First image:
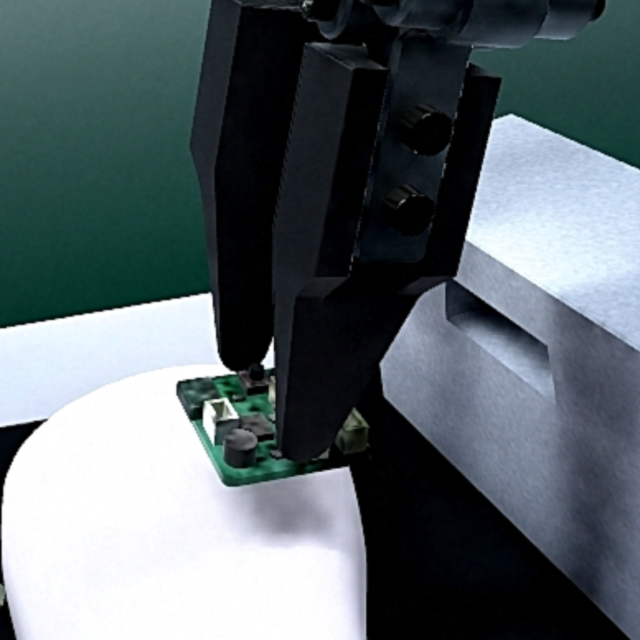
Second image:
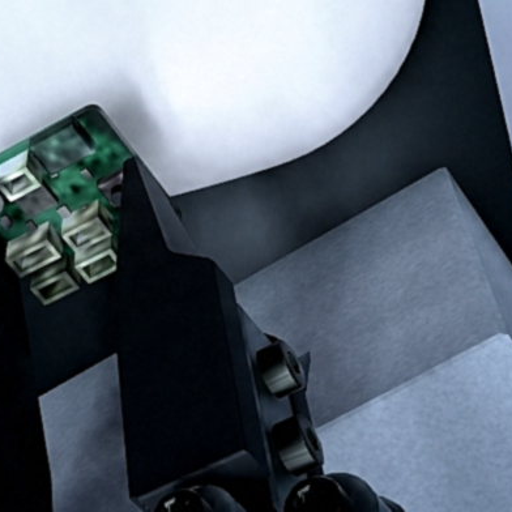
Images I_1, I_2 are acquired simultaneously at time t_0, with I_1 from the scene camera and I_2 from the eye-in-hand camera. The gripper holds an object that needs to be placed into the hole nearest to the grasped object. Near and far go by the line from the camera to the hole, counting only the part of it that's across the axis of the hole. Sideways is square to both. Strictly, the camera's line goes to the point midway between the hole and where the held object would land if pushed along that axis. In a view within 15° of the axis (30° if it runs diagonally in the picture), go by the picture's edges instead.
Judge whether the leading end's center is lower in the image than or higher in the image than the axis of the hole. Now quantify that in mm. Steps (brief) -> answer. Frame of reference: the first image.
Leading end at (339, 397), hole at (495, 333)
Gap along the axis ≈ 28.9 mm
Pushed straight in, it lands at (495, 335)
Its miss has a component of 2.0 px down in the image
Scale that way ≈ 6.46 px/mm
Offset = 2.0 / 6.46 = 0.3 mm
Answer: Lower, 0.3 mm

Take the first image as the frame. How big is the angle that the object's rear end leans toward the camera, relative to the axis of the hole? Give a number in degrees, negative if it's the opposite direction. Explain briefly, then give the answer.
If it were straight, the object would be seen about 71° from end-on
It's seen about 66° from end-on
Its rear end leans 71 - 66 = 5° toward the camera, so its leading end points away from the camera
Answer: +5

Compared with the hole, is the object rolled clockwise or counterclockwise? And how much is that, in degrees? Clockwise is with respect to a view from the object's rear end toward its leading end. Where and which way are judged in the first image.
Clockwise, 3°

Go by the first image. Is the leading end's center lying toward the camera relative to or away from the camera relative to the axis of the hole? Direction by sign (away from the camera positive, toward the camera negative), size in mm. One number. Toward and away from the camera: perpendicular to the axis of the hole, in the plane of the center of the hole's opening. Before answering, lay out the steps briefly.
The first image: leading end at (339, 397), hole at (495, 333)
The second image: leading end at (113, 265), hole at (228, 413)
Let g be the gap along the axis, d the offset away from the first image's camera, and s the offset downward in the first image
s ≈ 0.3 mm
In the first image it looks 25.5 mm out along the axis: 0.88 g + 0.47 d = 25.5
In the second image it looks -0.1 mm across the axis (right is positive): 0.95 d - 0.32 s = -0.1
Solving: g = 29.0 mm, d = 0.0 mm
Answer: 0.0

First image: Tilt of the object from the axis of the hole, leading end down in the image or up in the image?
Down

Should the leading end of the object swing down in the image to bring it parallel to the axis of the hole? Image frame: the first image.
No

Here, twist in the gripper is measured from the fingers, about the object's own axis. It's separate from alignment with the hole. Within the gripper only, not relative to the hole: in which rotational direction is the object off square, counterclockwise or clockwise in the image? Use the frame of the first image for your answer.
Clockwise

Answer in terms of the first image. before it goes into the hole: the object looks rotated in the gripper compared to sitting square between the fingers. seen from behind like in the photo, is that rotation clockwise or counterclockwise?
clockwise

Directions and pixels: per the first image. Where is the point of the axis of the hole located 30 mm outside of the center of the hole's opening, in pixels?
(332, 398)

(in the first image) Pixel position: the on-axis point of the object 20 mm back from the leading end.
(217, 416)

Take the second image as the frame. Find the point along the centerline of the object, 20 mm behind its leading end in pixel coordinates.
(33, 167)

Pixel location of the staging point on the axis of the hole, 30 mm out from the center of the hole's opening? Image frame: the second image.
(110, 259)

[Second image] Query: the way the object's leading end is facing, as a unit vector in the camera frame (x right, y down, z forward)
[0.55, 0.72, 0.42]

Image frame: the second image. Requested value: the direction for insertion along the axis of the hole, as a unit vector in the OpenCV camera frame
[0.58, 0.78, 0.22]

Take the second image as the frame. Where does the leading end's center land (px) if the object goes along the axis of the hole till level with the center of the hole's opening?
(227, 413)
